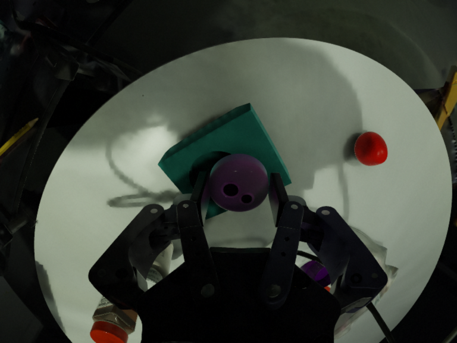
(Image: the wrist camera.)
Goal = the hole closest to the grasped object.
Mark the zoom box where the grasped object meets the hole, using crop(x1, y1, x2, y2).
crop(180, 100, 330, 250)
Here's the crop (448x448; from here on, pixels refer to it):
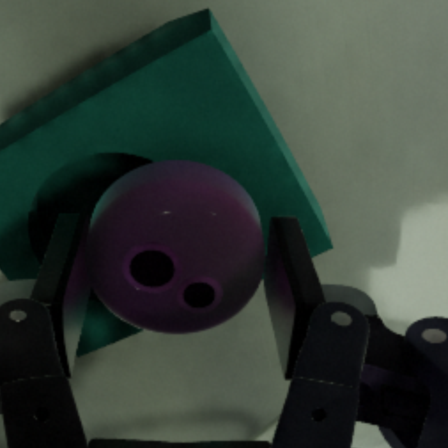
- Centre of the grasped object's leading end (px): (174, 236)
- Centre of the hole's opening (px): (115, 234)
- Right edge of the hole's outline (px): (206, 244)
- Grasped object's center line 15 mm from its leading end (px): (174, 270)
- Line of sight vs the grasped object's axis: 33°
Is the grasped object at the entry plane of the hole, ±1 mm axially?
No
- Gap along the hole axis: 9.1 mm
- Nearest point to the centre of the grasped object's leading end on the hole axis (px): (111, 253)
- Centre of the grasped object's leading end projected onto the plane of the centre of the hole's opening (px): (175, 217)
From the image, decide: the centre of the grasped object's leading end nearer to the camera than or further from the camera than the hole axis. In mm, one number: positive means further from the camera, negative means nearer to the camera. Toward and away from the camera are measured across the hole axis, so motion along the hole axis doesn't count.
-7.8
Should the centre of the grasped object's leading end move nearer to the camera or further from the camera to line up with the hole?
Further
